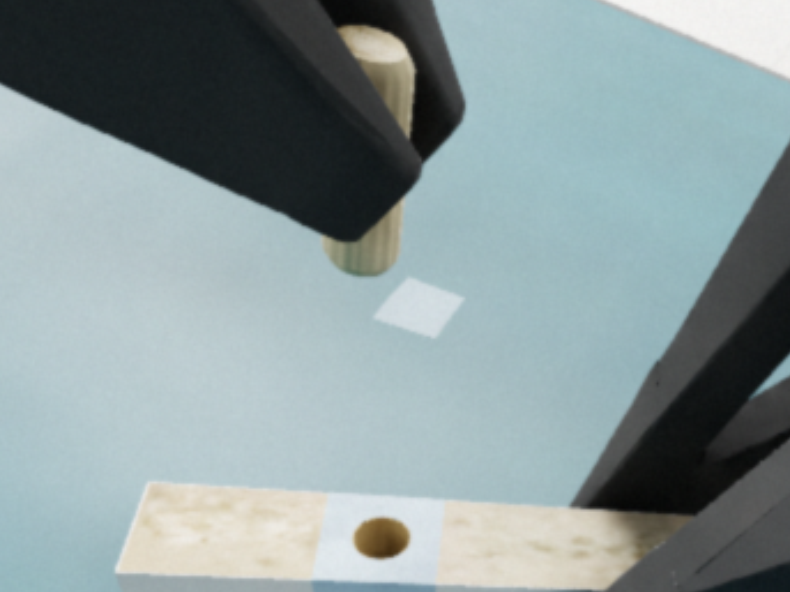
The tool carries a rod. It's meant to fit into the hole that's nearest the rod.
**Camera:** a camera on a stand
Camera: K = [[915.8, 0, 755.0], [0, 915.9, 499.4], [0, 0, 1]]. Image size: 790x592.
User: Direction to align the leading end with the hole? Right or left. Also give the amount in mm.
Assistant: right, 2 mm
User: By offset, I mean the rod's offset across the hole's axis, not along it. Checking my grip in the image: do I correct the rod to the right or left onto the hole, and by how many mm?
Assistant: Right, 2 mm
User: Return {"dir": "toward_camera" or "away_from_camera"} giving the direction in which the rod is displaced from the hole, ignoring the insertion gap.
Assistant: {"dir": "away_from_camera"}
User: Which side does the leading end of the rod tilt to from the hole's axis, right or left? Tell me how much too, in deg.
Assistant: left, 3.4 degrees
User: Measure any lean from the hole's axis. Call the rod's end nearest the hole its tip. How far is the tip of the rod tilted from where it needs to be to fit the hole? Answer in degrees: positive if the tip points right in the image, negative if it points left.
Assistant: -3.4°
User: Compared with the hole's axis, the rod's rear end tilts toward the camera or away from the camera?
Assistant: toward
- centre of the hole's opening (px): (381, 538)
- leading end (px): (360, 258)
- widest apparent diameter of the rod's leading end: 77 px
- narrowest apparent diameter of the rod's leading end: 44 px
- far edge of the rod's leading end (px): (360, 236)
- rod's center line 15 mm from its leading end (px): (366, 138)
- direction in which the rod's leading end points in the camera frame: [-0.34, 0.62, 0.71]
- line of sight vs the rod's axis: 52.0 degrees
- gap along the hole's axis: 49 mm
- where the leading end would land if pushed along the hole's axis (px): (369, 528)
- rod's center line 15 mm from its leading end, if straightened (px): (356, 134)
